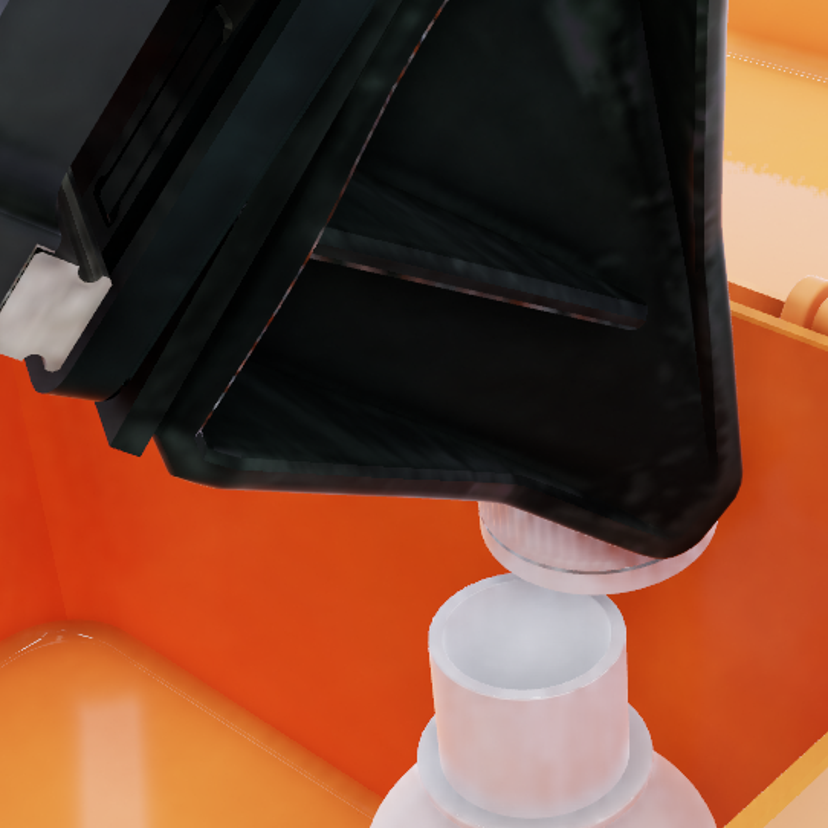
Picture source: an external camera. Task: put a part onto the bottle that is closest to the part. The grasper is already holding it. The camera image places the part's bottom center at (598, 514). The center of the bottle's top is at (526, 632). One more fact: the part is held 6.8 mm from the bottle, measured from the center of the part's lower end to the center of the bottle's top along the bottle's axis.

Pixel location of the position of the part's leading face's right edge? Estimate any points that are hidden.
(717, 507)

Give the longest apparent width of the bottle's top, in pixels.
198 px

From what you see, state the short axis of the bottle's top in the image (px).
129 px

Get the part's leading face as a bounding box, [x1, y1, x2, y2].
[480, 440, 717, 595]

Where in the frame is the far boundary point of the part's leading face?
(592, 440)

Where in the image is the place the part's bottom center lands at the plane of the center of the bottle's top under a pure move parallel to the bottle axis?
(599, 559)

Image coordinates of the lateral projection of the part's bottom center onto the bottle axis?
(523, 586)

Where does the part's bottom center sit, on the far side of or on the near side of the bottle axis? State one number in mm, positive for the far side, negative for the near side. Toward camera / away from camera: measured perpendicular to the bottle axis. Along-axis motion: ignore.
12.9

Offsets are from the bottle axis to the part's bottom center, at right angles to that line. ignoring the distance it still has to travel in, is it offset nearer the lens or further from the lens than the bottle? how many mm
further from the lens, 12.9 mm

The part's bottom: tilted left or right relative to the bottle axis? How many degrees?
right, 1°

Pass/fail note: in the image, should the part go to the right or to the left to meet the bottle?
To the left

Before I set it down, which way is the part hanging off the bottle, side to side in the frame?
Right

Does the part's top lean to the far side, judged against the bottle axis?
no

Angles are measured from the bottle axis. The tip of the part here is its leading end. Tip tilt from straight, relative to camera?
4° away from the camera.
